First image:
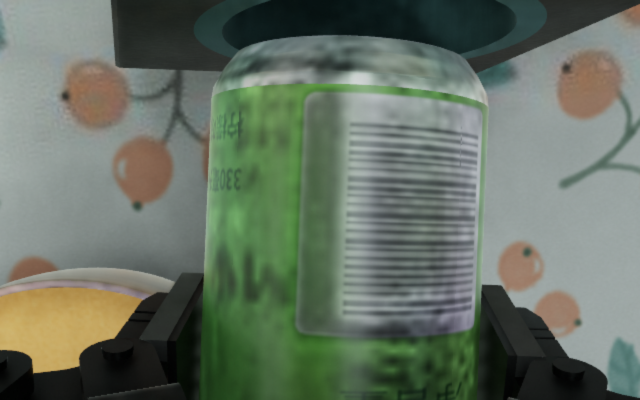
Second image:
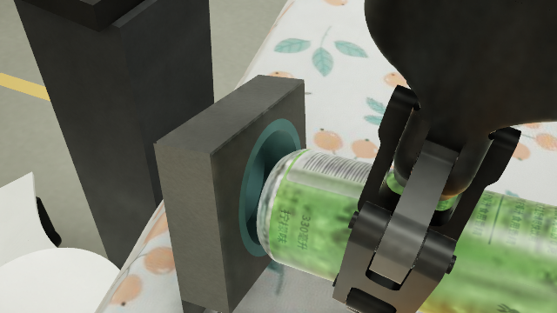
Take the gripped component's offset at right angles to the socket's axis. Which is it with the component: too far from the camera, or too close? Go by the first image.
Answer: Too far from the camera, 5 mm.

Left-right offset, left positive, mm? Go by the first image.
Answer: 4 mm

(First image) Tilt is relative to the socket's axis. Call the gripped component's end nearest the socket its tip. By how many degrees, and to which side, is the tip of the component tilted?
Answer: 3.7° to the right

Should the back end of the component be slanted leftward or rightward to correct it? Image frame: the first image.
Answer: It should be slanted rightward.

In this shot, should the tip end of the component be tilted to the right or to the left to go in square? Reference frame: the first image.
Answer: It should be tilted to the left.
